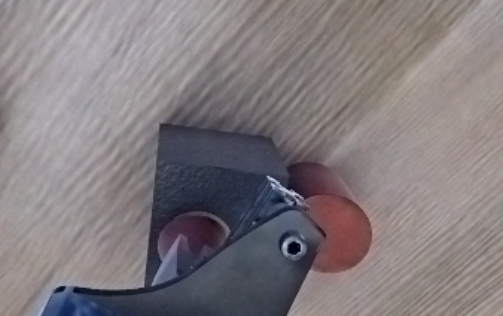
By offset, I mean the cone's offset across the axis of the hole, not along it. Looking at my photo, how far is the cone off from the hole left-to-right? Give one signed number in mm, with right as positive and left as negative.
-3.0 mm

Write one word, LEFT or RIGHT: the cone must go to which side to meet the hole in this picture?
RIGHT

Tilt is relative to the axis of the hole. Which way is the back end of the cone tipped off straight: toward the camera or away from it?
The back end is tipped toward the camera.

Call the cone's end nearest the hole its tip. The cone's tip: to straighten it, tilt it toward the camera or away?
Toward, by 8°.

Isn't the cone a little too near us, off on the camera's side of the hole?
Yes

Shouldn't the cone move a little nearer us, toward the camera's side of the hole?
No

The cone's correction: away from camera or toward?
Away from the camera.
